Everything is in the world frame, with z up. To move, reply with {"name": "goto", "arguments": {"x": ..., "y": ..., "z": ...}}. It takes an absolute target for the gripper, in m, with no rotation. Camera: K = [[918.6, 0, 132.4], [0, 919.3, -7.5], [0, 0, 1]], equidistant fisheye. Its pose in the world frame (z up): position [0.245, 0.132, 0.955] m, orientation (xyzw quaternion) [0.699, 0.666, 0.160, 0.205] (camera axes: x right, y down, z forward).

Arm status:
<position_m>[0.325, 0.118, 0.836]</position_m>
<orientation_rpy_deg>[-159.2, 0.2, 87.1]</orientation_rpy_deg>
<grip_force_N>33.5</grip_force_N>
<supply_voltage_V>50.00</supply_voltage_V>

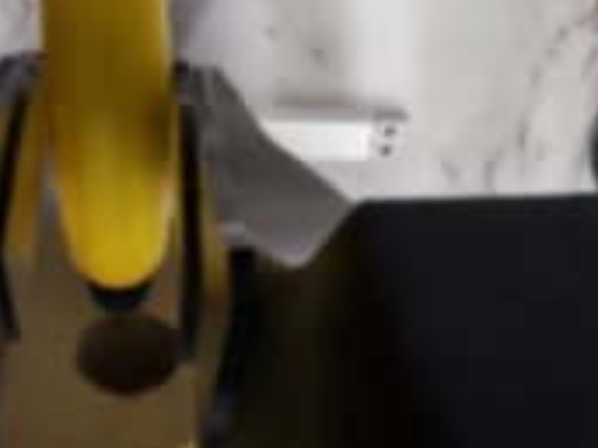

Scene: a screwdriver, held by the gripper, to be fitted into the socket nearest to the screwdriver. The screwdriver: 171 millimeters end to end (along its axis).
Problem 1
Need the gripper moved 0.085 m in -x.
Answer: {"name": "goto", "arguments": {"x": 0.240, "y": 0.118, "z": 0.836}}

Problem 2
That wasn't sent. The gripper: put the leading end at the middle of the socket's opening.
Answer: {"name": "goto", "arguments": {"x": 0.342, "y": 0.118, "z": 0.836}}
